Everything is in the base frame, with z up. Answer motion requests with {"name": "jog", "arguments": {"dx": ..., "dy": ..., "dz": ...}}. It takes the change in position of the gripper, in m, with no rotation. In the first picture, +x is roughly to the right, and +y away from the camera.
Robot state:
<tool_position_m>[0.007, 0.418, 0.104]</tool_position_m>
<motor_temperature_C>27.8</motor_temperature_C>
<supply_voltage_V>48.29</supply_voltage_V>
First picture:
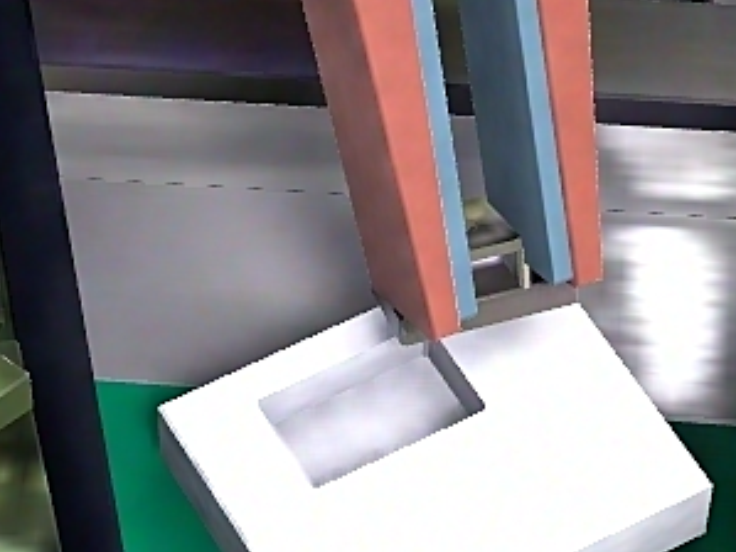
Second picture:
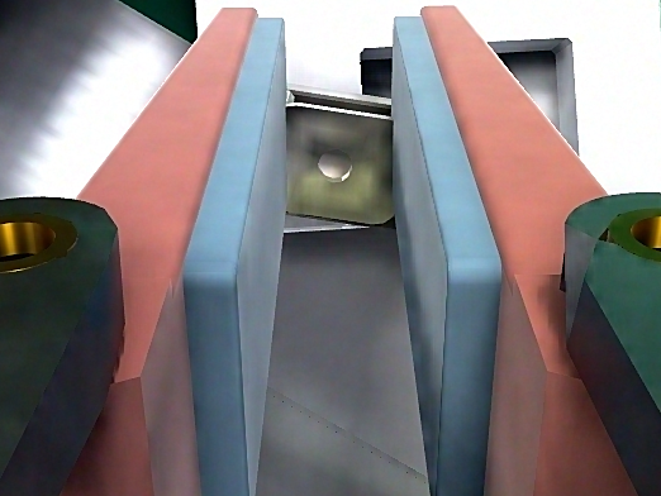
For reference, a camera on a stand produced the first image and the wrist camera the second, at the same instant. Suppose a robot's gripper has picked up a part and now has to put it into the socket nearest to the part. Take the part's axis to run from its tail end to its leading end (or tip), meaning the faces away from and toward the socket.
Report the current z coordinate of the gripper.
0.104
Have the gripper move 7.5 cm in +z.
{"name": "jog", "arguments": {"dx": 0.000, "dy": 0.000, "dz": 0.075}}
